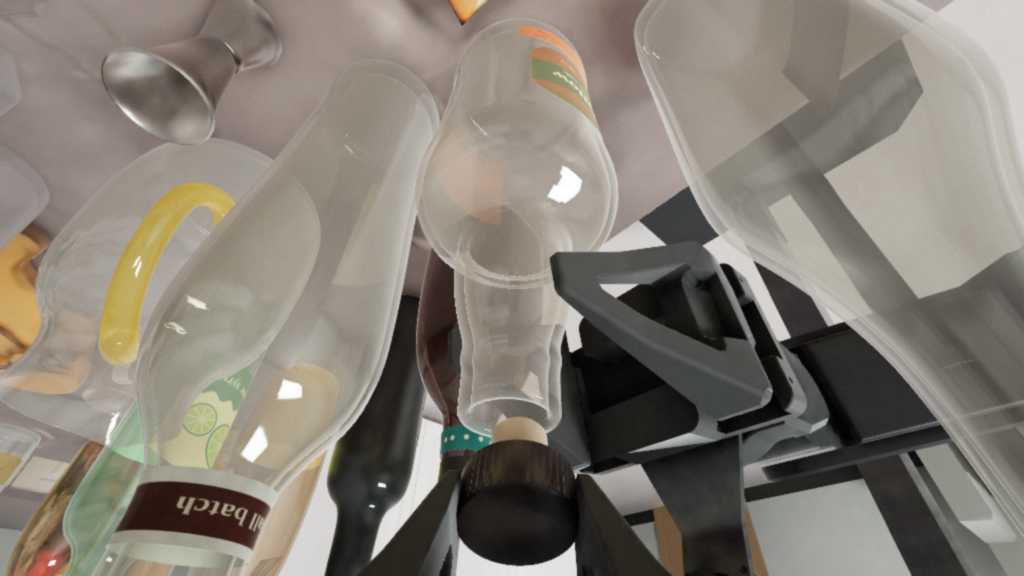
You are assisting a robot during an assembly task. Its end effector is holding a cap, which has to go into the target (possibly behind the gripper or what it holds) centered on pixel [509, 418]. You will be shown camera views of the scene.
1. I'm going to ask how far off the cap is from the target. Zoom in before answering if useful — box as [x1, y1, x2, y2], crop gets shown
[380, 316, 640, 576]
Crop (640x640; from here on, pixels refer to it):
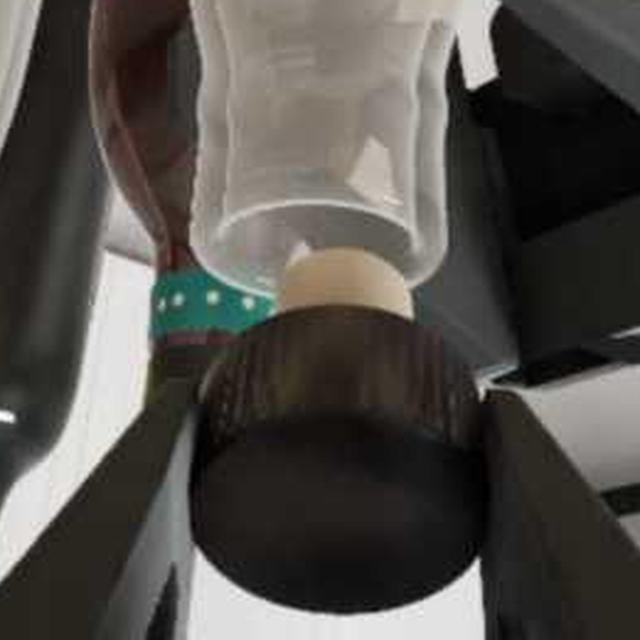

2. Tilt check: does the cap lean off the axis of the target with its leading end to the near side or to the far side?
Far side

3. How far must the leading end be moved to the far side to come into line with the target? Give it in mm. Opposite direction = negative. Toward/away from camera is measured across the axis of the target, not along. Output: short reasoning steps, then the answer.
Leading end at (342, 296), target at (317, 251)
Gap along the axis ≈ 5.2 mm
Pushed straight in, it lands at (343, 251)
Its miss has a component of 0.5 px to the near side
Scale that way ≈ 3.78 px/mm
Offset = 0.5 / 3.78 = 0.1 mm
Final answer: 0.1

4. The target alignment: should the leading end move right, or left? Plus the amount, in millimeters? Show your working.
Leading end at (342, 296), target at (317, 251)
Gap along the axis ≈ 5.2 mm
Pushed straight in, it lands at (343, 251)
Its miss has a component of 25.5 px right
Scale that way ≈ 8.62 px/mm
Offset = 25.5 / 8.62 = 3.0 mm
Final answer: Left, 3.0 mm

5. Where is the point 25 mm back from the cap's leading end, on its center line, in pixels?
(338, 498)

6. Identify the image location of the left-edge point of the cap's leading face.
(274, 293)

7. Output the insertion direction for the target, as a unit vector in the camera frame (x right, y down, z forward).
[0.03, -0.75, 0.67]

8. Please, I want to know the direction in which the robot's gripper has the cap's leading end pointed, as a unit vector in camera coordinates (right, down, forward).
[0.03, -0.42, 0.91]

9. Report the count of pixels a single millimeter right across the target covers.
8.6
